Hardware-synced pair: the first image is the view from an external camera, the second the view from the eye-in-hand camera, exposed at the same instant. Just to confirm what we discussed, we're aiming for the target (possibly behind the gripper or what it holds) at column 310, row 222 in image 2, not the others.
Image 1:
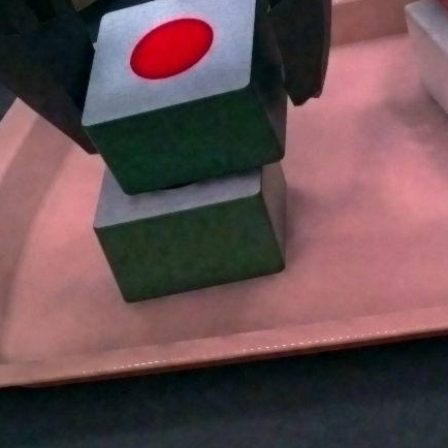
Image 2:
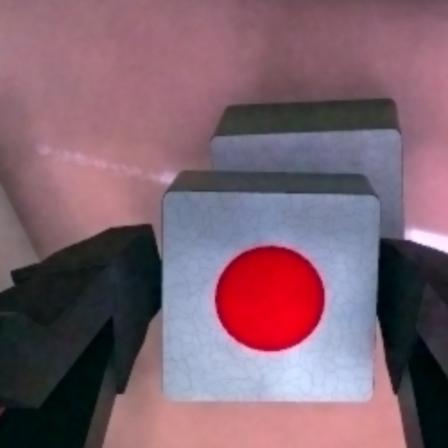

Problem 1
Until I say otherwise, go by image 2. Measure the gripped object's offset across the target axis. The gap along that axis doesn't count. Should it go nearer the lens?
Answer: Yes
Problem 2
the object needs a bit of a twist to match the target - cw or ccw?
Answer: ccw
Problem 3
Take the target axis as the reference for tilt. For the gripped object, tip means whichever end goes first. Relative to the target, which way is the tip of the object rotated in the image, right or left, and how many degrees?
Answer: Left, 2.8 degrees
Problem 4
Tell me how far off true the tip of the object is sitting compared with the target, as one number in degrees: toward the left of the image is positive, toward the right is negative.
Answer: 2.8°
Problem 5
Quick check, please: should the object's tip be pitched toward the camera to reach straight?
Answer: Yes
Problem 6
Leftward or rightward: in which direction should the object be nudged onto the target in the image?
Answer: Rightward
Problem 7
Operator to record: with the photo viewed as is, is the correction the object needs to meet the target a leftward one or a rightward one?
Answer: Rightward
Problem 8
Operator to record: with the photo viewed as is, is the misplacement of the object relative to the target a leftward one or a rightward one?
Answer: Leftward
